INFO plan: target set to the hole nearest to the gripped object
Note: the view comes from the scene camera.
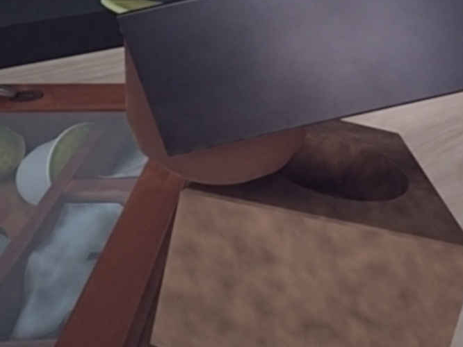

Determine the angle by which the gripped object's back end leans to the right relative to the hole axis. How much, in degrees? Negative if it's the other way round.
3

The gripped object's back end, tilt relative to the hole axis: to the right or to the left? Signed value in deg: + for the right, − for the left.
3

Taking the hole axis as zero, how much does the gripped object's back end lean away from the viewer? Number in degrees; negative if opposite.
-3

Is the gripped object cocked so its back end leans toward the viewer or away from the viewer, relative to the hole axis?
toward

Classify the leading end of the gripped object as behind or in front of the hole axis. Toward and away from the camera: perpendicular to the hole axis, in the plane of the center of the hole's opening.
in front

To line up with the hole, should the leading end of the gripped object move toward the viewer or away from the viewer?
away

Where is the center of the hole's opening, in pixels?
(337, 163)

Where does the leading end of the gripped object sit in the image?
(213, 163)

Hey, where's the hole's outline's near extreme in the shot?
(345, 199)

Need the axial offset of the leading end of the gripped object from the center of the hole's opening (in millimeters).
2.0 mm

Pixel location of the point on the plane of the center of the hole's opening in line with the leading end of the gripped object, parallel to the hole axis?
(212, 171)
